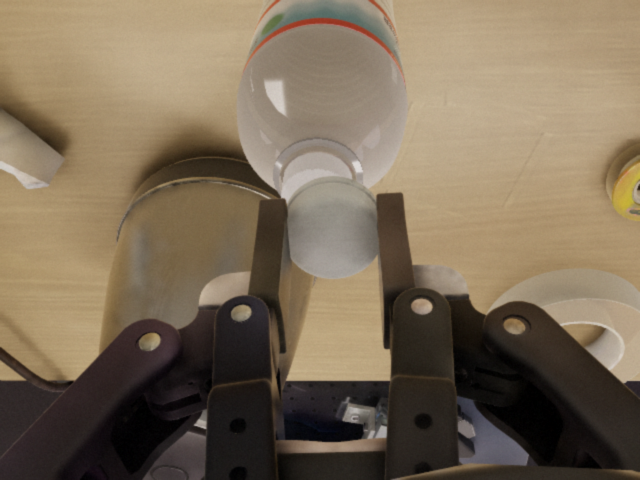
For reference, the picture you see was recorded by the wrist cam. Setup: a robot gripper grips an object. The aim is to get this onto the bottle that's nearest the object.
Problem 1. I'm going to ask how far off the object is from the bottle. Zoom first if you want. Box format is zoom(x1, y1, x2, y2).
zoom(240, 130, 410, 300)
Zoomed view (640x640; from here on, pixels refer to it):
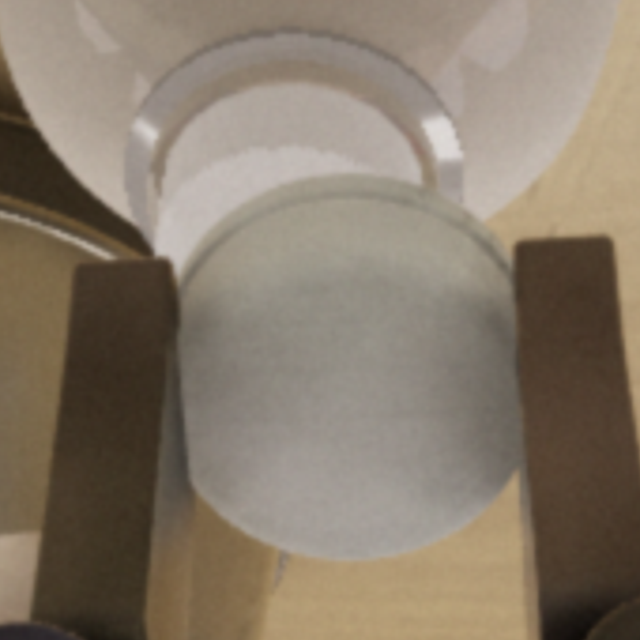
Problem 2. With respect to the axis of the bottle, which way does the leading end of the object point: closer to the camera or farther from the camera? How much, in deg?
9° farther
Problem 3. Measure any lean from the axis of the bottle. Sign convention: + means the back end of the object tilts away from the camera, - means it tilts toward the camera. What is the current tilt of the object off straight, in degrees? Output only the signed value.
-9
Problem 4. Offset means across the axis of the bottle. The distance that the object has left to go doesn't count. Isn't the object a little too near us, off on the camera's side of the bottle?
Yes
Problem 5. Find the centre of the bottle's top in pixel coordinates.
(289, 258)
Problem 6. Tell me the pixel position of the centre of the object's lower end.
(349, 336)
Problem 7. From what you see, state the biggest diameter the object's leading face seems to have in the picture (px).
368
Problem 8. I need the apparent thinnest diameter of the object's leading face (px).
315
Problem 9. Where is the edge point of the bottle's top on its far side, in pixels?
(285, 362)
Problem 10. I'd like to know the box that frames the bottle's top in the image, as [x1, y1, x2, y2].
[156, 147, 423, 360]
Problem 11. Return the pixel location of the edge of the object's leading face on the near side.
(358, 171)
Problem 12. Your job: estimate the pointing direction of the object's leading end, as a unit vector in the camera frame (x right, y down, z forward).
[0.02, -0.54, 0.84]
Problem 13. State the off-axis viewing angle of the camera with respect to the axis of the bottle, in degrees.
38
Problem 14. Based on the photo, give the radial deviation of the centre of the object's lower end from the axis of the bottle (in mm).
6
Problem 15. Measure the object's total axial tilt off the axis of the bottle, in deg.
9
